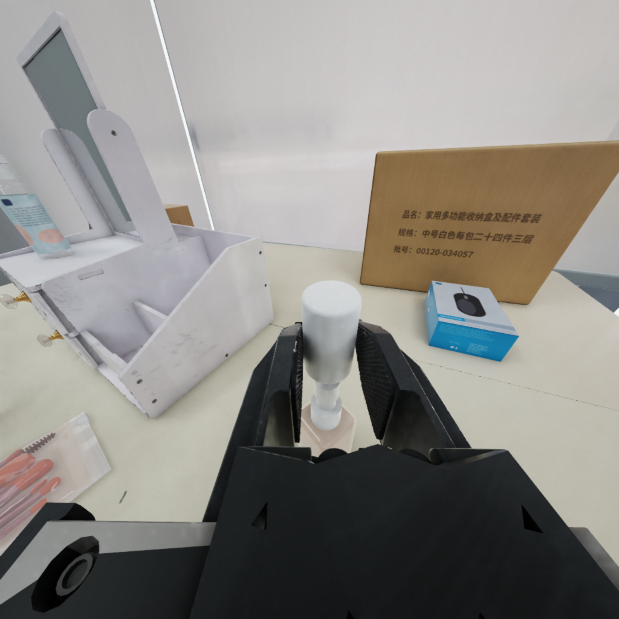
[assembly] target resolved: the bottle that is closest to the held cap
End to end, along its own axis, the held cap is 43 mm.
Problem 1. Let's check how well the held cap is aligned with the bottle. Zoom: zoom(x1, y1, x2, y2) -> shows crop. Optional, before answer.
zoom(250, 280, 420, 450)
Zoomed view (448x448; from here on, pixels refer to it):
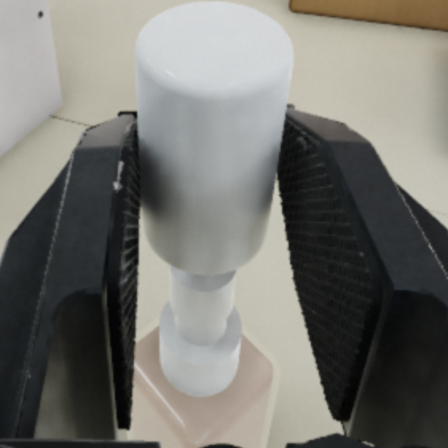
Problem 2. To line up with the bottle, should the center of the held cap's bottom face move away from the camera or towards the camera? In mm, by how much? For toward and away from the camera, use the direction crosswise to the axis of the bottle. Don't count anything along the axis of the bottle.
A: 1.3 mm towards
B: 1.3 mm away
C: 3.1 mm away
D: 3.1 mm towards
C
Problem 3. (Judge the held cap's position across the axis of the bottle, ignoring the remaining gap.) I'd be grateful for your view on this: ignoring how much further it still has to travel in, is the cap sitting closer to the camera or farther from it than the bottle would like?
closer
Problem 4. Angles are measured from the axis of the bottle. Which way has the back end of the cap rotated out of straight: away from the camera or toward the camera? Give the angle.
Toward the camera, 4°
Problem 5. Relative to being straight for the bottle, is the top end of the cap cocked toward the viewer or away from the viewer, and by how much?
Toward the viewer, 4°
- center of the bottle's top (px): [203, 259]
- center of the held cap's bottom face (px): [204, 220]
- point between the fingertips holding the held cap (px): [203, 117]
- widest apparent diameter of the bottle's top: 68 px
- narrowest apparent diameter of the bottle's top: 56 px
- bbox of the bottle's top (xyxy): [169, 232, 237, 289]
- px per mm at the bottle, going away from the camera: 3.9
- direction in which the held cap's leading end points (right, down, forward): [0.02, 0.78, 0.62]
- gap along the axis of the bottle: 15.8 mm
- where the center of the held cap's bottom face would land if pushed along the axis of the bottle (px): [202, 271]
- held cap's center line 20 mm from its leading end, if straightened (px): [207, 140]
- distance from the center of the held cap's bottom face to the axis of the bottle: 3.1 mm
